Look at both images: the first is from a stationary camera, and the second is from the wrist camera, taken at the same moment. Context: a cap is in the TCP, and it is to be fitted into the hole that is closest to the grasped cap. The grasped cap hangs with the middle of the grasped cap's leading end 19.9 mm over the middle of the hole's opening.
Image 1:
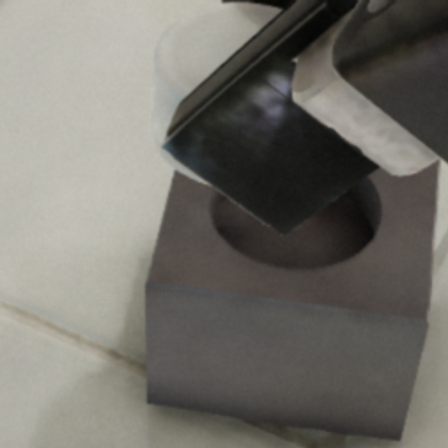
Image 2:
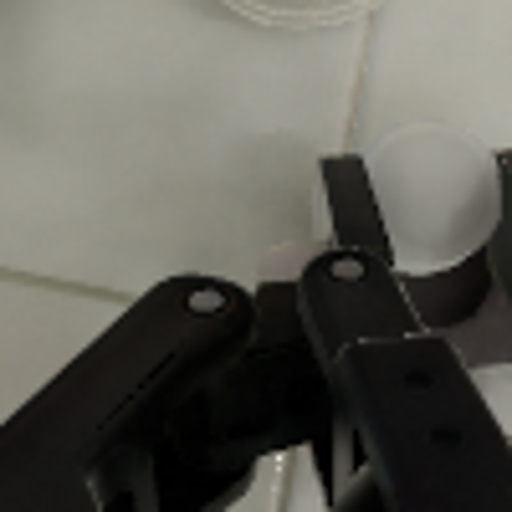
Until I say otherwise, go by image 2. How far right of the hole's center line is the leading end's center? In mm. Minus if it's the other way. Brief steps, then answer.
Leading end at [415, 201], hole at [435, 258]
Gap along the axis ≈ 19.9 mm
Pushed straight in, it lands at [398, 218]
Its miss has a component of 35.9 px left
Scale that way ≈ 5.07 px/mm
Offset = 35.9 / 5.07 = 7.1 mm
So: -7.1
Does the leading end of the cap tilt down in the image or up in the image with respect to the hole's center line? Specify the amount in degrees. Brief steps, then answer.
Leading end at [415, 201]
10 mm back along its center line: [427, 192]
If it were straight, that would be at [425, 191]
The difference has a component of 0.8 px down in the image
At about 5.85 px/mm, that's 0.8 / 5.85 = 0.1 mm
Its rear end leans asin(0.1 / 10) = 1° that way, so its leading end points up in the image
So: up, 1 deg
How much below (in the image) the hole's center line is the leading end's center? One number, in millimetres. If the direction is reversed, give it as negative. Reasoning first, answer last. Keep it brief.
Leading end at [415, 201], hole at [435, 258]
Gap along the axis ≈ 19.9 mm
Pushed straight in, it lands at [398, 218]
Its miss has a component of 39.6 px up in the image
Scale that way ≈ 5.06 px/mm
Offset = 39.6 / 5.06 = 7.8 mm
So: -7.8
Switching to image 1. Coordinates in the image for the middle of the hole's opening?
[295, 204]
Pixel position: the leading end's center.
[239, 127]
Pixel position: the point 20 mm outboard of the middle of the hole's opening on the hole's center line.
[305, 106]
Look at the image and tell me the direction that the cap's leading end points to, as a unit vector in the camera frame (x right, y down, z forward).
[-0.03, 0.65, 0.76]
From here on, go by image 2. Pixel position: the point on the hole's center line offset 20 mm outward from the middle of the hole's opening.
[457, 245]
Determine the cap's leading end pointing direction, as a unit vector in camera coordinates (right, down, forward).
[-0.03, 0.20, 0.98]
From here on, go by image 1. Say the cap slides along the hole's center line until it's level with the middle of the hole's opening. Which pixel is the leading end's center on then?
[234, 224]
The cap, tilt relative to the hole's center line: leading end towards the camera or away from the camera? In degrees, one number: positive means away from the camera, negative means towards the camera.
-1
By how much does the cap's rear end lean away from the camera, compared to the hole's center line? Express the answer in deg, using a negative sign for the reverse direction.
1
